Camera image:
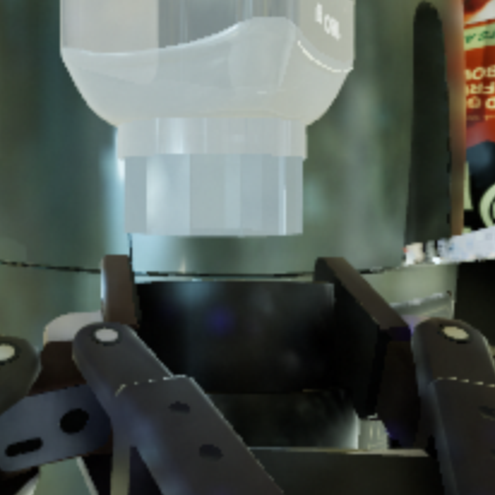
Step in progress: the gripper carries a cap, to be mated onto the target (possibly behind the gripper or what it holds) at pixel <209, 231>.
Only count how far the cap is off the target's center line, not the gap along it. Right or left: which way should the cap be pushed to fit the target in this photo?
It should be pushed to the left.
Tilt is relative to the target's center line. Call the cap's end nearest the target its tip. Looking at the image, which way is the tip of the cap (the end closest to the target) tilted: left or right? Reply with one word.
left
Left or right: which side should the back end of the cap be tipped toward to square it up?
Left
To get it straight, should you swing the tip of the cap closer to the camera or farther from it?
closer
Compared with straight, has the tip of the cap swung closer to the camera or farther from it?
farther
